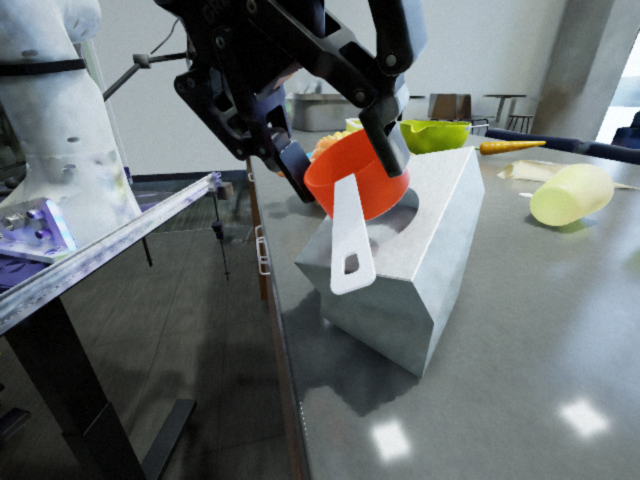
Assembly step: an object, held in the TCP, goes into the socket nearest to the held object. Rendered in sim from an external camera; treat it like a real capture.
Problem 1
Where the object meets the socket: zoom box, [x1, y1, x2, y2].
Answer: [310, 140, 500, 330]
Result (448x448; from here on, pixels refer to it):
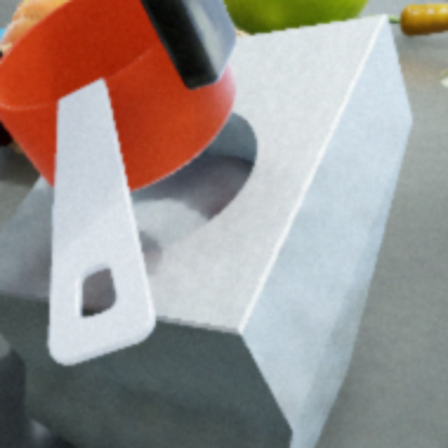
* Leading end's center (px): (138, 133)
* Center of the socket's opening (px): (147, 176)
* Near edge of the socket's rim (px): (180, 239)
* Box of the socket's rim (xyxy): [52, 105, 256, 257]
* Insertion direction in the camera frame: [0.49, 0.68, 0.55]
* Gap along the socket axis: 11.6 mm
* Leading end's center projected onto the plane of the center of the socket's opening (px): (154, 162)
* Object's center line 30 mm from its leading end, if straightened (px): (92, 45)
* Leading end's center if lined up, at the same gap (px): (131, 146)

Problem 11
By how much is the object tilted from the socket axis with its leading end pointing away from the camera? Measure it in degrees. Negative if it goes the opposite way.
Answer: -1.0

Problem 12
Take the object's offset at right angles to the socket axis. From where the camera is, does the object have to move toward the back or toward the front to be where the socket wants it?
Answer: front

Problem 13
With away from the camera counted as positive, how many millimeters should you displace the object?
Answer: -4.6 mm
